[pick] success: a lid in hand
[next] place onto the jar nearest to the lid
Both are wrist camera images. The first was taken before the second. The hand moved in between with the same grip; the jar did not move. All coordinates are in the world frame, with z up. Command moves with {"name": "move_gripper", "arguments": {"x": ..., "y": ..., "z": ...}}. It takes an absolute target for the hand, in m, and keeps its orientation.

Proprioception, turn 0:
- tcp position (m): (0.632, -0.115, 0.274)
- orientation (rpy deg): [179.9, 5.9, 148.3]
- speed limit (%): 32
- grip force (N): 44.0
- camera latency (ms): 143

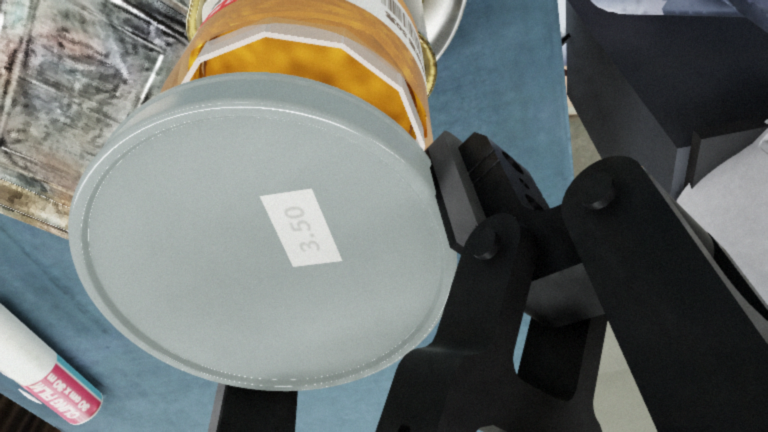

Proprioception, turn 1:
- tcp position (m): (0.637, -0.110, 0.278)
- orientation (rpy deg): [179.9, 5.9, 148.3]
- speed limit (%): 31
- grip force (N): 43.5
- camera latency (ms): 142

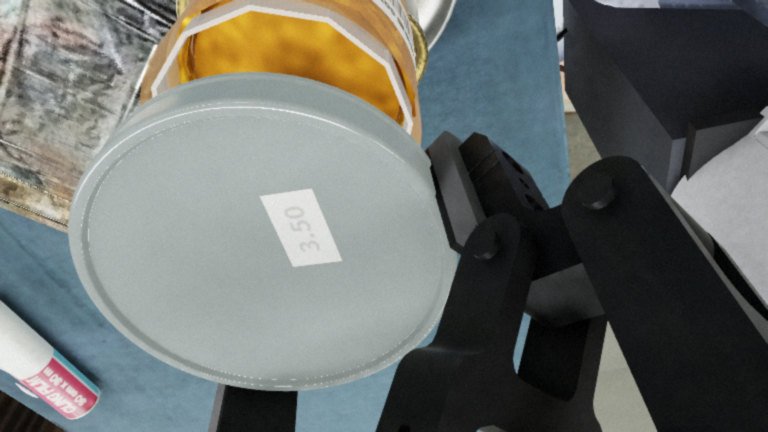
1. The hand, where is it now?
(0.637, -0.110, 0.278)

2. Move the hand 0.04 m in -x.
{"name": "move_gripper", "arguments": {"x": 0.597, "y": -0.110, "z": 0.278}}
